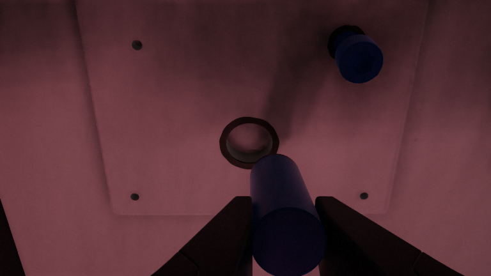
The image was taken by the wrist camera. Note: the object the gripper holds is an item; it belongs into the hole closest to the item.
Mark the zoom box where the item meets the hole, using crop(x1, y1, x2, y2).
crop(120, 16, 380, 276)
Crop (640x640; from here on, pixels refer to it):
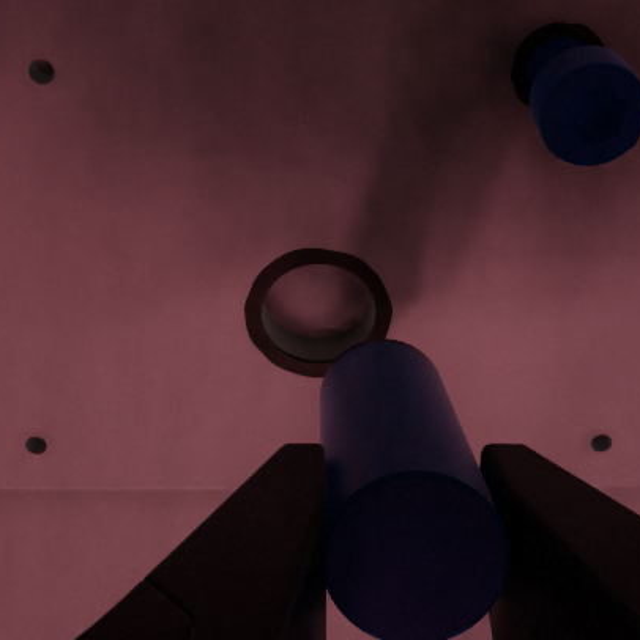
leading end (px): (381, 397)
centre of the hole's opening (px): (318, 315)
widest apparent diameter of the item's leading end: 124 px
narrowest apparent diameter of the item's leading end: 118 px
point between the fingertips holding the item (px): (386, 493)
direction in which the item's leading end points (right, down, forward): [0.01, -0.19, 0.98]
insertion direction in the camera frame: [-0.01, -0.48, 0.88]
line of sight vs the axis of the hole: 29 deg
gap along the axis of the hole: 24.1 mm
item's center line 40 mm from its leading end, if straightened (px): (410, 627)

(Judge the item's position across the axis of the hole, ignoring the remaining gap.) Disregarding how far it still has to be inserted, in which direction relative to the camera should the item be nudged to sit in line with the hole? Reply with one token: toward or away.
away

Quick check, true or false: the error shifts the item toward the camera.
True

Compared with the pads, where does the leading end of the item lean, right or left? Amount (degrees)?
right, 1 deg

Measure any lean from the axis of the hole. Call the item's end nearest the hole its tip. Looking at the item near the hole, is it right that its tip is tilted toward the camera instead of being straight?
No
